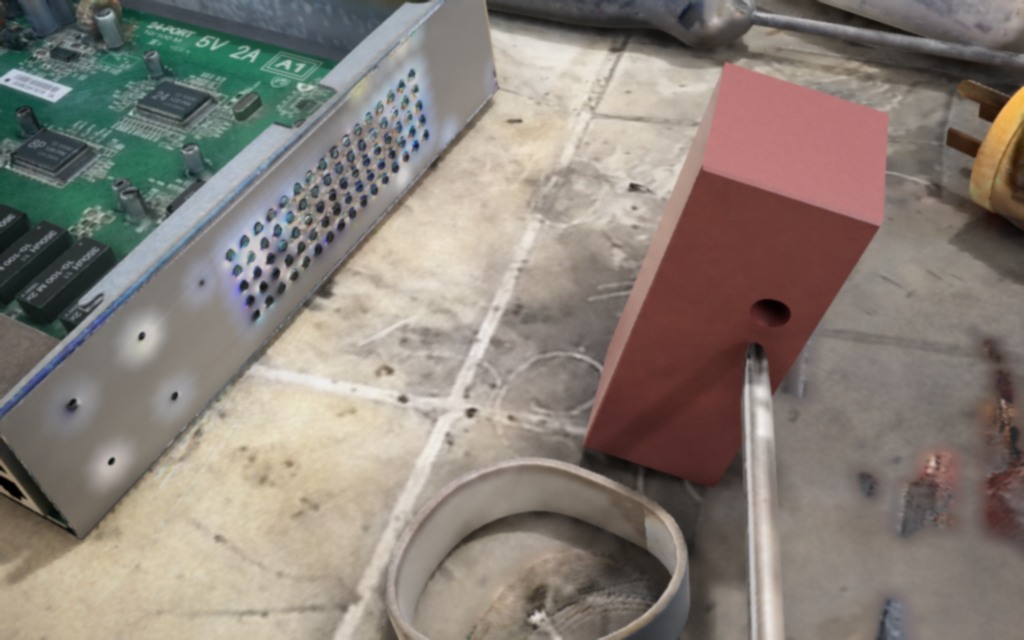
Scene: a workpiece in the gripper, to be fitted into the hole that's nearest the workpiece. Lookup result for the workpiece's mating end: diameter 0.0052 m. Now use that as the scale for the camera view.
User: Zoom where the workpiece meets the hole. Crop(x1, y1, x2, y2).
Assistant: crop(620, 230, 840, 450)
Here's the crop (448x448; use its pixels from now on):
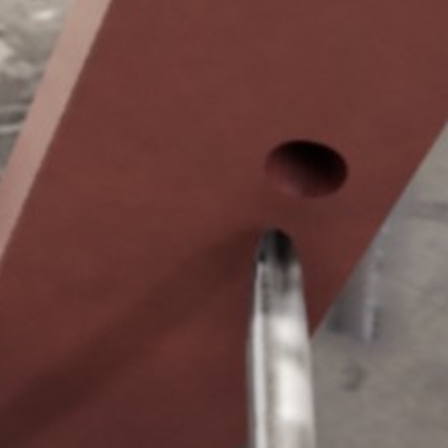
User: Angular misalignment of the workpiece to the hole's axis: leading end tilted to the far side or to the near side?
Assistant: near side
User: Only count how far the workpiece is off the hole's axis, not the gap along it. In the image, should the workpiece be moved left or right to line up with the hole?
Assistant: Right
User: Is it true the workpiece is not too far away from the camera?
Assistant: No
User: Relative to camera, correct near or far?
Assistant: Near
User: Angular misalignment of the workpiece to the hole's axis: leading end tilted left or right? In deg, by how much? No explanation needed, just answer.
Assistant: 8° left
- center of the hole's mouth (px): (305, 169)
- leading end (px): (273, 230)
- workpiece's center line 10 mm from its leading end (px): (276, 321)
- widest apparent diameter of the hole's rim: 84 px
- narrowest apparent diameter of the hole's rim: 56 px
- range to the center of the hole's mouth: 19.9 cm
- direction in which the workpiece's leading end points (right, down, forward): [0.11, -0.76, 0.64]
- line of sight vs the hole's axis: 47°
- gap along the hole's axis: 0.0011 m
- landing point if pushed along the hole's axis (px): (274, 221)
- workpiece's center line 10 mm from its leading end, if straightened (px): (260, 317)
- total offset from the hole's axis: 0.0074 m
